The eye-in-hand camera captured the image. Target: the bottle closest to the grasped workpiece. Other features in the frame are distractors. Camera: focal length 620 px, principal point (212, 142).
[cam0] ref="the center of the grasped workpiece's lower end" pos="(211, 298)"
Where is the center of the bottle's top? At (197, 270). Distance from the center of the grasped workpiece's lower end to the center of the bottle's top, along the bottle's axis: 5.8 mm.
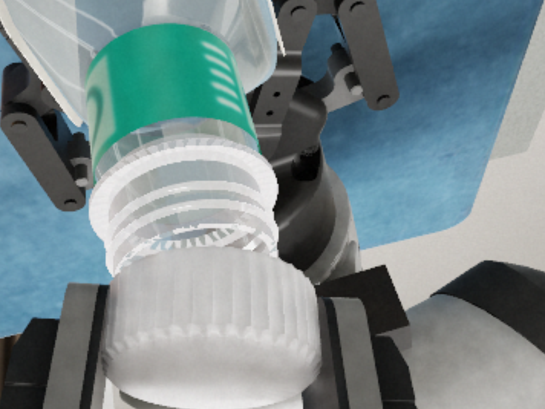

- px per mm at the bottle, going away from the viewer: 2.6
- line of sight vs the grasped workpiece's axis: 64°
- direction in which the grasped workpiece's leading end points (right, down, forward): [0.01, -0.76, 0.65]
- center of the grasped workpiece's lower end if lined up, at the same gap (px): (202, 299)
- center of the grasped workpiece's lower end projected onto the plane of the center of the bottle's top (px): (205, 269)
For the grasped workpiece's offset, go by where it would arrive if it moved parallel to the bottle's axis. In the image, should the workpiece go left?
Yes
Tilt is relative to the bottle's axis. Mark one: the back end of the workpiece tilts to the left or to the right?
left
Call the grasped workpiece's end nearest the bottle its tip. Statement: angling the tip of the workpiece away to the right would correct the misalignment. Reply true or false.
false
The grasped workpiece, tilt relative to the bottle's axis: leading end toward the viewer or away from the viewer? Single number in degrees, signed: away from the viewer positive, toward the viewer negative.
1
